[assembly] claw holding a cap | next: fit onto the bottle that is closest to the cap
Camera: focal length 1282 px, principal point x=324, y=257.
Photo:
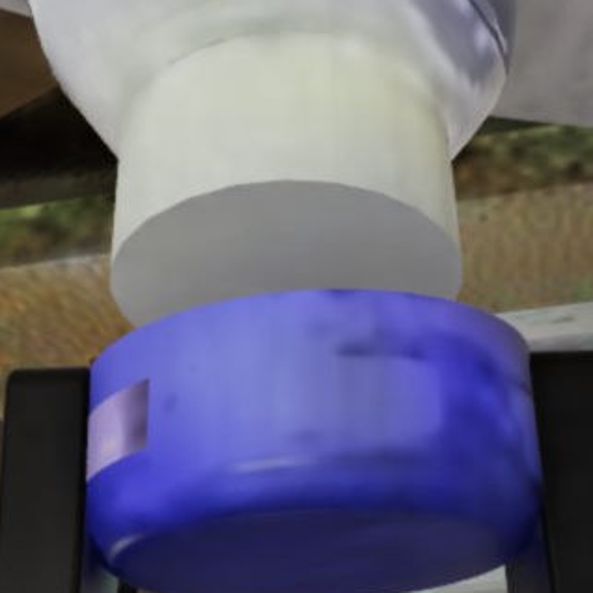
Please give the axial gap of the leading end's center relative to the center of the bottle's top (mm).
15.0
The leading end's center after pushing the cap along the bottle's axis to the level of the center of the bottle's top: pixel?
x=304, y=239
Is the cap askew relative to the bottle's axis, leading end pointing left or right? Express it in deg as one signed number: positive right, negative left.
-1
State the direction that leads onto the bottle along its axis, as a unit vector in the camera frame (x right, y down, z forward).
[-0.04, -0.83, 0.56]
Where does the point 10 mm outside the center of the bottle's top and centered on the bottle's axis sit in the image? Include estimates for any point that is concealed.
x=290, y=371
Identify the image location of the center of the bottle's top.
x=287, y=286
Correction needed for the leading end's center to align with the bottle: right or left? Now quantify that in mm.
1.8 mm left
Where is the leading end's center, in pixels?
x=309, y=373
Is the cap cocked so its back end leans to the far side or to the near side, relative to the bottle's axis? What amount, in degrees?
8° to the far side
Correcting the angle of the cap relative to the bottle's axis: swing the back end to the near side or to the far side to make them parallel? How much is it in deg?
8° to the near side
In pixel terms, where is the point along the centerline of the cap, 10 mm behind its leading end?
x=314, y=479
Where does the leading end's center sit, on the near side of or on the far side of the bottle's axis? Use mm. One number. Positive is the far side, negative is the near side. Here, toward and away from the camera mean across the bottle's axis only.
-8.4
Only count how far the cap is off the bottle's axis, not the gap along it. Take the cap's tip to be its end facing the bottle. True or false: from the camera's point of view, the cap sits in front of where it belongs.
True
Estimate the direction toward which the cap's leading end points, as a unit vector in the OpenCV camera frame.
[-0.05, -0.89, 0.45]
